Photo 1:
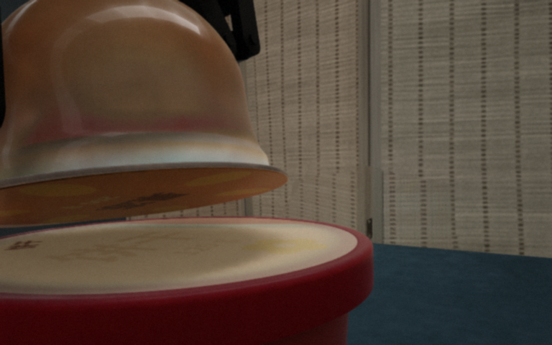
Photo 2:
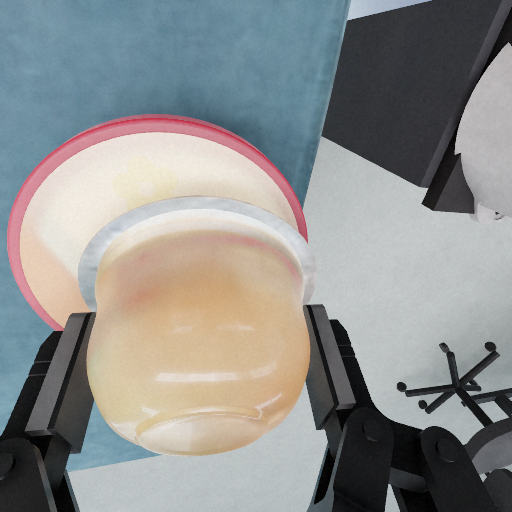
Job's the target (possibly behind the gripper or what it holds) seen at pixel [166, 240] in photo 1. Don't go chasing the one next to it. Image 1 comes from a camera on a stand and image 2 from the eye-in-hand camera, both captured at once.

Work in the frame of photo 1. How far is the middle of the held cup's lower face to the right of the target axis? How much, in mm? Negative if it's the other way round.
-13.2

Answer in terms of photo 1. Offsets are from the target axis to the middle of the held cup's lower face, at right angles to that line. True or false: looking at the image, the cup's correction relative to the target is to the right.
True

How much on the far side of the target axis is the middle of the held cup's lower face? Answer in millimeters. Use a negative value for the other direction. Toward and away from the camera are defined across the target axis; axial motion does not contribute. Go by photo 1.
-3.6

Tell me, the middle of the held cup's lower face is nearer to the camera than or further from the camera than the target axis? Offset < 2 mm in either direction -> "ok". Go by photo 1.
nearer

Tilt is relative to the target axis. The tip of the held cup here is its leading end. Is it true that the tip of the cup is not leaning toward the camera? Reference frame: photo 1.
No

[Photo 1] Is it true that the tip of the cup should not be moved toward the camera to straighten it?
Yes

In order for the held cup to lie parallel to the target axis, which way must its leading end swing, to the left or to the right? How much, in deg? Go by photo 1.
4 degrees left

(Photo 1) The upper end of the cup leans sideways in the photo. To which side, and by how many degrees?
Left, 4°
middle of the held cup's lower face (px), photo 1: (116, 205)
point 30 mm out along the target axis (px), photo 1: (163, 138)
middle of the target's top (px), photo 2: (175, 271)
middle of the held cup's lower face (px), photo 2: (206, 297)
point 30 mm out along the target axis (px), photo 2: (174, 320)
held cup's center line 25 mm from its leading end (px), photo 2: (206, 351)
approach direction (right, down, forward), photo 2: [-0.21, -0.53, 0.82]
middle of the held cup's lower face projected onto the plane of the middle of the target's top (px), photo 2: (204, 280)
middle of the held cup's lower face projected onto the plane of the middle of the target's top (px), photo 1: (118, 245)
